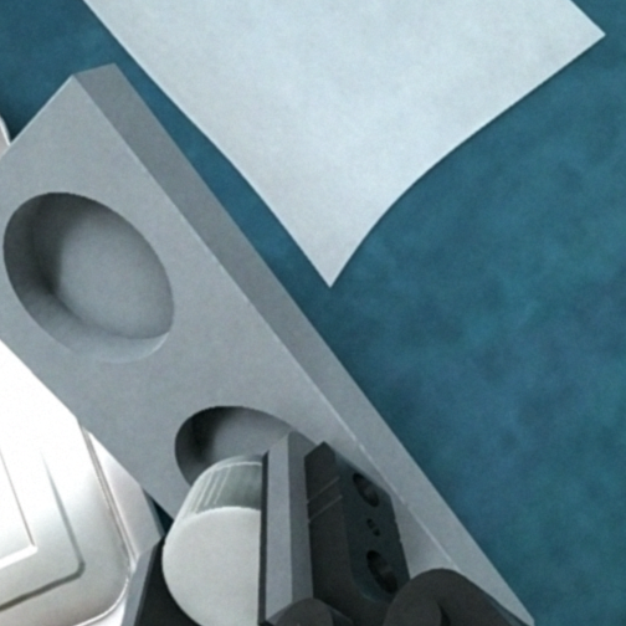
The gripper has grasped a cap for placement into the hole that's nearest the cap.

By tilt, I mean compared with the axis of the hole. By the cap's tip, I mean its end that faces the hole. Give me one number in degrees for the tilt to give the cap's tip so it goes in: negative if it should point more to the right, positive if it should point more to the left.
-2°
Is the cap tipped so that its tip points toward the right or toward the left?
Its tip points toward the left.
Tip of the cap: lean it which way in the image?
Right
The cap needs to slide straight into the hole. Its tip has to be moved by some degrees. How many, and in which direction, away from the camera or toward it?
15 degrees, toward the camera.
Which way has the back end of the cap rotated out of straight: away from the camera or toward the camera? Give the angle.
Toward the camera, 15°
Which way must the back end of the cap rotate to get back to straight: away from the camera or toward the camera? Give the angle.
Away from the camera, 15°
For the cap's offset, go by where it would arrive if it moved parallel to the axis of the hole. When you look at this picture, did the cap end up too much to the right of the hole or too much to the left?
right
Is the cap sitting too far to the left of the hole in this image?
No
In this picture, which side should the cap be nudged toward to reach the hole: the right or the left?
It should be nudged toward the left.
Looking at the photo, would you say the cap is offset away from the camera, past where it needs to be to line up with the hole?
No
